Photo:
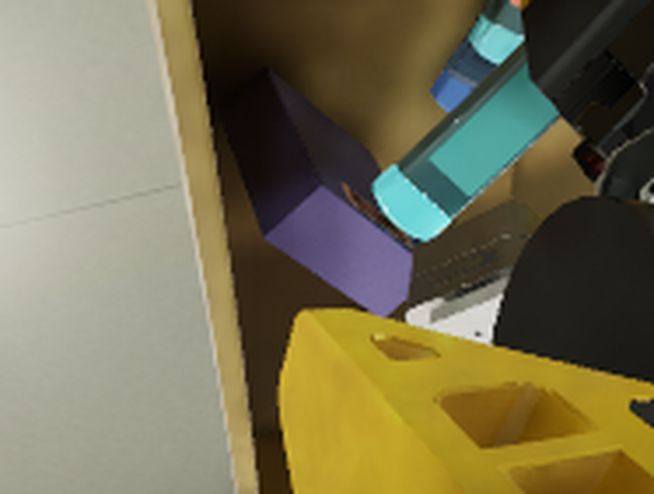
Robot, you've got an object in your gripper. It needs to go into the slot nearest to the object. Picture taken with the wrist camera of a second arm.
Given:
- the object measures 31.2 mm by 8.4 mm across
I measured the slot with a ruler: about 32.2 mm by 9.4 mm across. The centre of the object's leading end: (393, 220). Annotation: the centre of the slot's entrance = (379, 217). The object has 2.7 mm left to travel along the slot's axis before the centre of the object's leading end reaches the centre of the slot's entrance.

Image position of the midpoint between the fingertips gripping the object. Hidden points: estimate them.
(595, 16)
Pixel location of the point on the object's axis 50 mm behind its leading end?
(499, 121)
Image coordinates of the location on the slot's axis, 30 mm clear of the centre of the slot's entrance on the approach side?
(443, 159)
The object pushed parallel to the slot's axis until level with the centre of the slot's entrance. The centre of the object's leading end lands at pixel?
(387, 225)
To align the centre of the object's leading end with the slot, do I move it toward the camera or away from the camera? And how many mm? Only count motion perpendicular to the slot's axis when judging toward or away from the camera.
Hard to tell from this view: somewhere between 4.0 mm toward and 19.0 mm away. A closer look or another angle would help.
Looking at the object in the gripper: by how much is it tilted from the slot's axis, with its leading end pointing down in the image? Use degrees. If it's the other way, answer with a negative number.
0.1
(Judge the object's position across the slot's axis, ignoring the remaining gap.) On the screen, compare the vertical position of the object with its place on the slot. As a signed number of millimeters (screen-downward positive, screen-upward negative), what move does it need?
-4.0 mm
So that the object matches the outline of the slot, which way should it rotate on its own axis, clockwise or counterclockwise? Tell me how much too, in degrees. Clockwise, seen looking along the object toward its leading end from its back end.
Counterclockwise, 7.0 degrees
